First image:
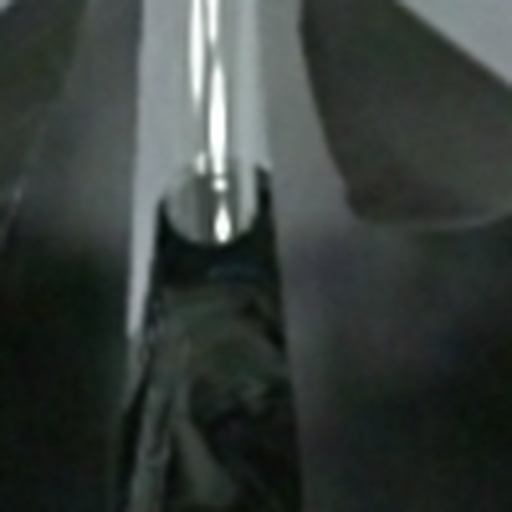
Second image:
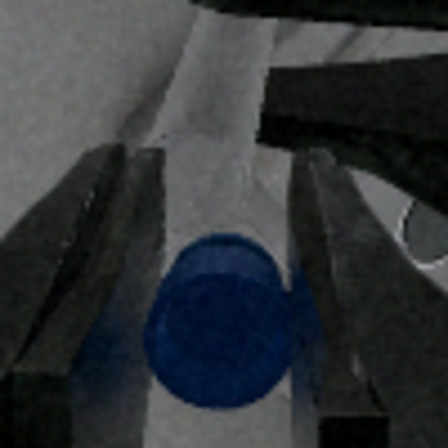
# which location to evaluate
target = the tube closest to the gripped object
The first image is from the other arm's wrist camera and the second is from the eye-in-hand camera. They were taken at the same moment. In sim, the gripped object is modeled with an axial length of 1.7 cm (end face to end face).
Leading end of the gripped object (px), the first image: x=237, y=292
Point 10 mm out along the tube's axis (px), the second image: x=180, y=222
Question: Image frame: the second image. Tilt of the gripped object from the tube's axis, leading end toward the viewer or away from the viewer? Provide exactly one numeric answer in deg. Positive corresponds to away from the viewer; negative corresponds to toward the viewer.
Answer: 8
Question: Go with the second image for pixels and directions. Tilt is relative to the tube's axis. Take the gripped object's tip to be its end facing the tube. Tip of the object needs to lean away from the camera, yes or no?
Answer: No
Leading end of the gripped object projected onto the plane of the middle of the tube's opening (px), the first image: x=237, y=236
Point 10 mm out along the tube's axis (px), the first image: x=212, y=242
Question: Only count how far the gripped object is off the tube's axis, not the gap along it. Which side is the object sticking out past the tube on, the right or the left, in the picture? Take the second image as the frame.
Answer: right
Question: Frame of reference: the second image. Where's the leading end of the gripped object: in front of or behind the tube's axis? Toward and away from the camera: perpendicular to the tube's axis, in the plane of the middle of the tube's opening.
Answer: Behind
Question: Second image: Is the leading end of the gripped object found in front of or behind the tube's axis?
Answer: Behind
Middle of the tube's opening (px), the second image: x=191, y=184
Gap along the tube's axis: 15.6 mm
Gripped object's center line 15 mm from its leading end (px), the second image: x=219, y=336
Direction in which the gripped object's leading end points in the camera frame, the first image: [0.12, -0.71, -0.69]
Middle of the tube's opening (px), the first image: x=211, y=205
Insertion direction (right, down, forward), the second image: [0.08, -0.20, 0.98]
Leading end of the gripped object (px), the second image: x=225, y=281
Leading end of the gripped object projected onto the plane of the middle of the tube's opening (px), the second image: x=237, y=218
